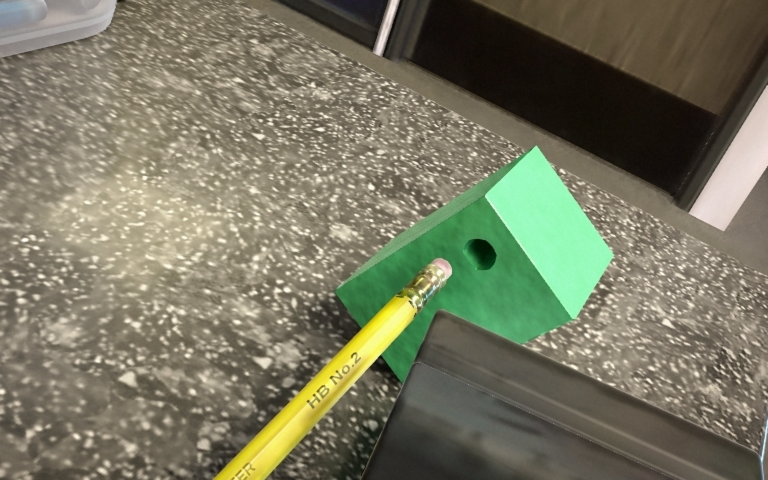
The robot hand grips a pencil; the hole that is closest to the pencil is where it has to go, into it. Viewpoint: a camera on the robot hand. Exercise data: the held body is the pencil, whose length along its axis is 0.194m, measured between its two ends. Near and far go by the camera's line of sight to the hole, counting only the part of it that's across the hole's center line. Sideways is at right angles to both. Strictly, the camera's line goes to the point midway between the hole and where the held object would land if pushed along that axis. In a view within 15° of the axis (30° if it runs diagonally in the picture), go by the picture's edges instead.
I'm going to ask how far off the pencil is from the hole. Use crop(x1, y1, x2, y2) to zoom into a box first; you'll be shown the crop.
crop(370, 180, 550, 360)
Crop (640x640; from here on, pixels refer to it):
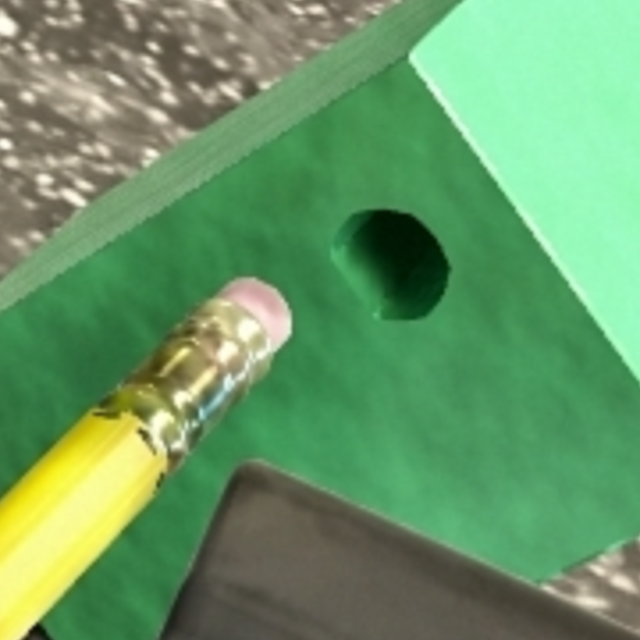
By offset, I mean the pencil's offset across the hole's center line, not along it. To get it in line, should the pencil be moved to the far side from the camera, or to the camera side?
To the camera side, 6 mm.
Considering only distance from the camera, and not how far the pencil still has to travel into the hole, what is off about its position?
It is too far from the camera
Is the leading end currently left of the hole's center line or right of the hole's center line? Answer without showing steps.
Left
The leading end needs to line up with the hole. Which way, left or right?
Right
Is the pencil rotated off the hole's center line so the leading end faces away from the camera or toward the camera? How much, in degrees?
Toward, 9 degrees
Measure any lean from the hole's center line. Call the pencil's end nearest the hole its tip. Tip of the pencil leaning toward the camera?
Yes
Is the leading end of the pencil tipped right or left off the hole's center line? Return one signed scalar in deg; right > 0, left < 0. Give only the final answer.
0
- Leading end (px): (260, 308)
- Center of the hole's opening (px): (389, 265)
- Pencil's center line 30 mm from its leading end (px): (48, 528)
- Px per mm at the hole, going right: 13.0
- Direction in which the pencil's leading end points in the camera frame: [0.54, -0.49, 0.68]
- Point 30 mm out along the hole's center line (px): (226, 444)
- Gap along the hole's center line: 7 mm
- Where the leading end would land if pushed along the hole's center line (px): (297, 269)
